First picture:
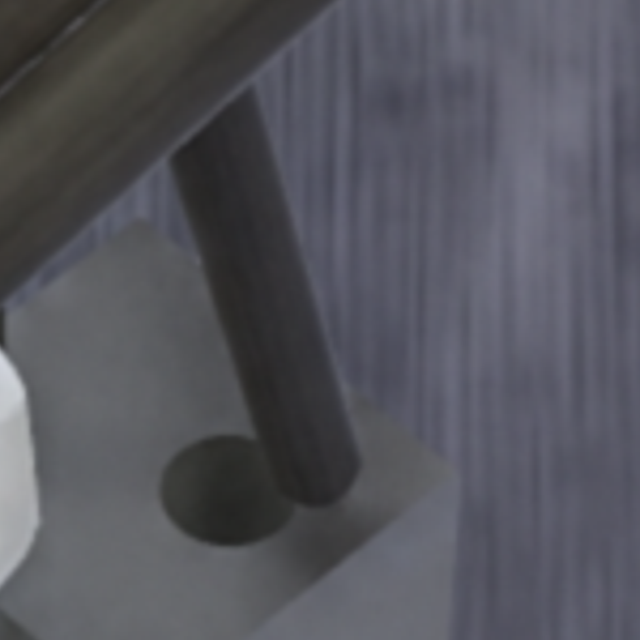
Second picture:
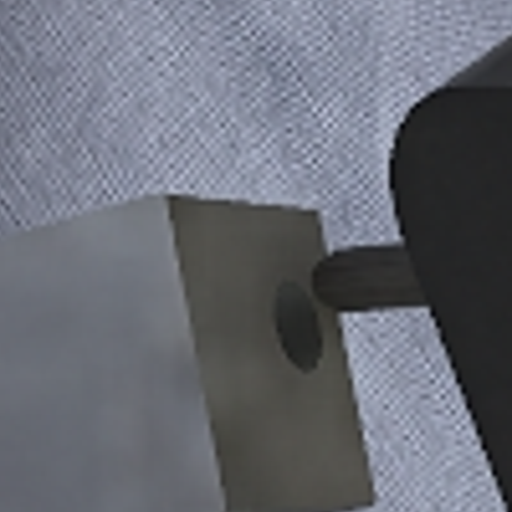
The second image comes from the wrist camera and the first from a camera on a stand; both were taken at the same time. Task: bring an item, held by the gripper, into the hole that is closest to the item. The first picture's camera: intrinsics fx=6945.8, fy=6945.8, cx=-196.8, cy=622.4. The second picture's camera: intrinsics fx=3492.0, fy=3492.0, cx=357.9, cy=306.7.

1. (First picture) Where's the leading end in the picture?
x=320, y=481
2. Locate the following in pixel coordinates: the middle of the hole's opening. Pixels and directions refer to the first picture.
x=229, y=490
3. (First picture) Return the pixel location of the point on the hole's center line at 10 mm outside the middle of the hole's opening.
x=233, y=358
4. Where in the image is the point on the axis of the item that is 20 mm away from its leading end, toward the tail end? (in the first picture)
x=240, y=218
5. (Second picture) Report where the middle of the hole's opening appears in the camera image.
x=298, y=326
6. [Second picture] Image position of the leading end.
x=324, y=282
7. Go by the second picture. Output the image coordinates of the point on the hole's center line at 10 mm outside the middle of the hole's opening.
x=428, y=291
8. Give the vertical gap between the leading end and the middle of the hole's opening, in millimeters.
1.0 mm
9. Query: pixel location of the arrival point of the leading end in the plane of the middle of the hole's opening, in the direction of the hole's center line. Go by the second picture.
x=311, y=286
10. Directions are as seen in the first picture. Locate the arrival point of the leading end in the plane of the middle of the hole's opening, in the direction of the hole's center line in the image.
x=319, y=495
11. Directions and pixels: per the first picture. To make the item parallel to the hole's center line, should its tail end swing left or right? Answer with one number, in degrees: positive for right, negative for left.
12
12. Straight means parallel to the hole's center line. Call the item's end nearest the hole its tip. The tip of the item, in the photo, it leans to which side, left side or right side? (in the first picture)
right
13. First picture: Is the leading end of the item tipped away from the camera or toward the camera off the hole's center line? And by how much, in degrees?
away, 1°
